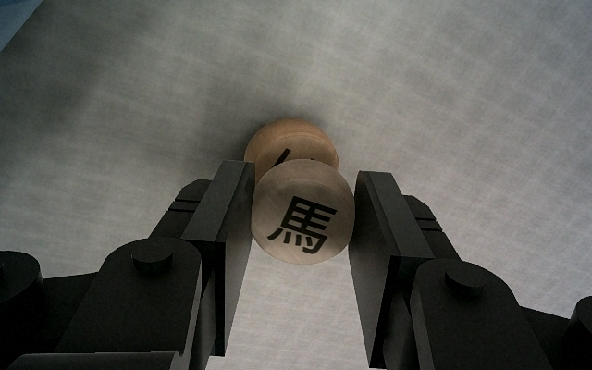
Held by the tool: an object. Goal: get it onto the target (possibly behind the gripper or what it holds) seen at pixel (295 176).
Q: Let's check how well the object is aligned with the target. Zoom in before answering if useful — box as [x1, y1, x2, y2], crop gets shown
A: [240, 80, 410, 250]
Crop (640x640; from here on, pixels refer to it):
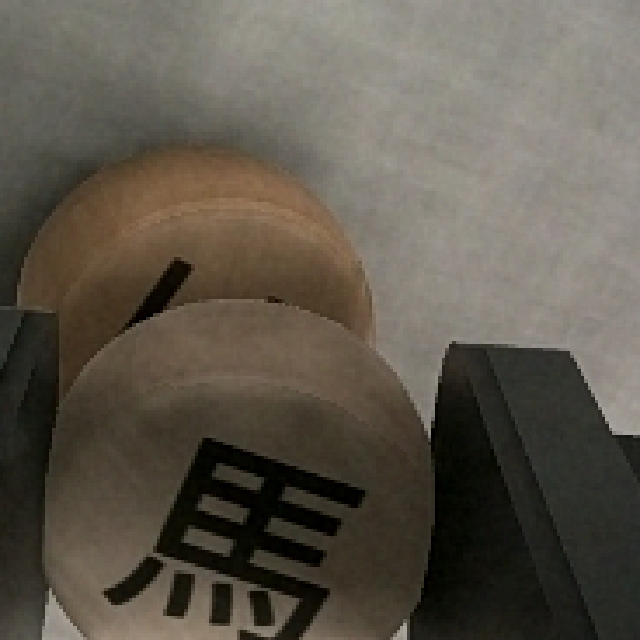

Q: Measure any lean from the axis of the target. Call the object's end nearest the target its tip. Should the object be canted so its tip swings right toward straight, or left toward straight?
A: Left

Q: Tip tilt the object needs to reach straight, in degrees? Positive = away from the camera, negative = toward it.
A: -7°

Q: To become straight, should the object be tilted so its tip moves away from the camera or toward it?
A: It should be tilted so its tip moves toward the camera.

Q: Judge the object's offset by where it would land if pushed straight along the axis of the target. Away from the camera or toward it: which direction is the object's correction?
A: Toward the camera.

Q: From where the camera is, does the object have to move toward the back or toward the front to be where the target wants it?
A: front

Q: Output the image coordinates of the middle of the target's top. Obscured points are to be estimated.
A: (211, 364)

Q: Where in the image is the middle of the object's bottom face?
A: (238, 456)

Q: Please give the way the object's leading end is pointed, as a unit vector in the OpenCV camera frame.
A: [0.03, -0.51, 0.86]

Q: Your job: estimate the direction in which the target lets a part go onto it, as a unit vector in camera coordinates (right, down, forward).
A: [-0.22, -0.53, 0.82]

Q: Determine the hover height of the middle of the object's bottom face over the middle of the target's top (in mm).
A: 7.4 mm
